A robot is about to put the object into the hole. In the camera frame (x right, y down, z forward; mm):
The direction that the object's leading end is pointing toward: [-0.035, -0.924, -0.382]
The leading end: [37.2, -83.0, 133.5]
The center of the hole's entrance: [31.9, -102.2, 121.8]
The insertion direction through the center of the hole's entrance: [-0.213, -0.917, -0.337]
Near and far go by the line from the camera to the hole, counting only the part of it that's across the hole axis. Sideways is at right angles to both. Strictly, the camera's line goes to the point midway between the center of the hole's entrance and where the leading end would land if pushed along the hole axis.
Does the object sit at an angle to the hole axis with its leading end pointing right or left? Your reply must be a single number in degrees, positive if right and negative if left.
10
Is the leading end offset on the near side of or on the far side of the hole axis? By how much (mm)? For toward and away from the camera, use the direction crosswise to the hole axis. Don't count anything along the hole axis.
far side, 4.4 mm
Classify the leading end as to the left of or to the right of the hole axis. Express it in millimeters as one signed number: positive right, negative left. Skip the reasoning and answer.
-0.7
